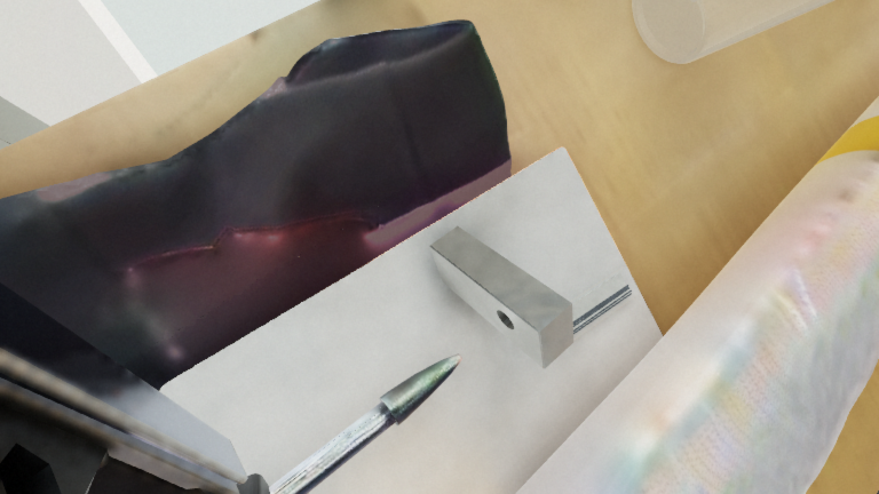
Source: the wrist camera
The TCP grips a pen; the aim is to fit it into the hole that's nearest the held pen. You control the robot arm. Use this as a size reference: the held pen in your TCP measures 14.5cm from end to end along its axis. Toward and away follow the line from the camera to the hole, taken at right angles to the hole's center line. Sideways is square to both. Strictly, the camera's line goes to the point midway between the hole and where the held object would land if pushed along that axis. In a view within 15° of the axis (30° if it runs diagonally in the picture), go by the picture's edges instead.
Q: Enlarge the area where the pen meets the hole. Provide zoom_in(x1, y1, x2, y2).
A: zoom_in(390, 310, 560, 480)
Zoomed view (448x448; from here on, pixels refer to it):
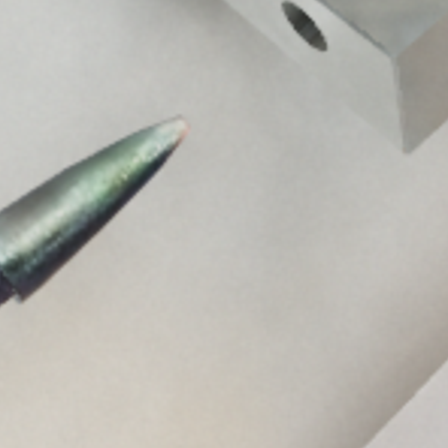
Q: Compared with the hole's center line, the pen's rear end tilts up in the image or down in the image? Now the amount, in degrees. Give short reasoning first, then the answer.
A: Leading end at (184, 122)
20 mm back along its center line: (60, 220)
If it were straight, that would be at (59, 225)
The difference has a component of 3.2 px up in the image
At about 8.48 px/mm, that's 3.2 / 8.48 = 0.4 mm
Its rear end leans asin(0.4 / 20) = 1° that way, so its leading end points down in the image
=> 1° up
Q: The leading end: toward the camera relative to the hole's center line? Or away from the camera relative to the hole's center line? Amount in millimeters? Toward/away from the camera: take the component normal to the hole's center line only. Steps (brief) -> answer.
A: Leading end at (184, 122), hole at (304, 26)
Gap along the axis ≈ 19.4 mm
Pushed straight in, it lands at (296, 30)
Its miss has a component of 8.9 px away from the camera
Scale that way ≈ 2.38 px/mm
Offset = 8.9 / 2.38 = 3.7 mm
=> 3.7 mm away
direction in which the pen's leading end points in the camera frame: [0.77, -0.48, 0.42]
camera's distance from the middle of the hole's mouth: 14.4 cm
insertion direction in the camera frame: [0.78, -0.55, 0.30]
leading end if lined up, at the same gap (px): (190, 120)
